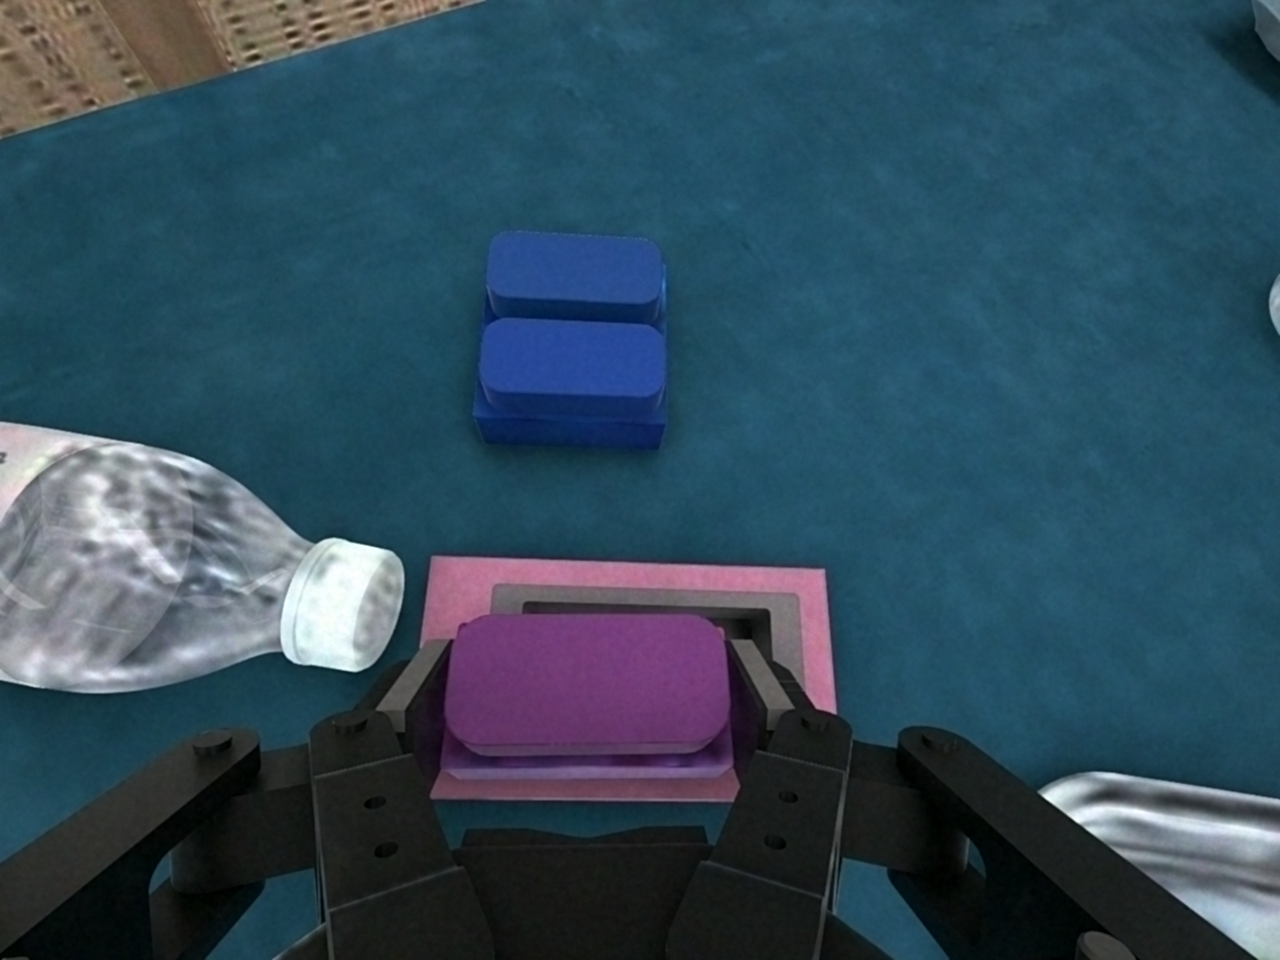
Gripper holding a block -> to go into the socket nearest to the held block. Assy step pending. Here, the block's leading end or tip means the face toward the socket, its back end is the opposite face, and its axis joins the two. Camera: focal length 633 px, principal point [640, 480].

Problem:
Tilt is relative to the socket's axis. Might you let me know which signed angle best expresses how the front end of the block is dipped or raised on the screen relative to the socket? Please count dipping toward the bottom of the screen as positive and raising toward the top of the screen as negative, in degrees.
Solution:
+11°
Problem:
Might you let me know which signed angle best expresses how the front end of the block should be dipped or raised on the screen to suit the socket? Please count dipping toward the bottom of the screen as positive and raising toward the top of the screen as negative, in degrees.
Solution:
-11°
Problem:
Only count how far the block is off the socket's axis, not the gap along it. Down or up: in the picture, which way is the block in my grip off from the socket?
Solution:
down
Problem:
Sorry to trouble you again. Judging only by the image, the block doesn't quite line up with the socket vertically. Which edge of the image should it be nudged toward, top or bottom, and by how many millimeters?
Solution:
Top, 9.0 mm
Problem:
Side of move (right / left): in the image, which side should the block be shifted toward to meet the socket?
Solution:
Right
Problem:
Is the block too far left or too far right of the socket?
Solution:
left
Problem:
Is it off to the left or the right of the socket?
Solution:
left
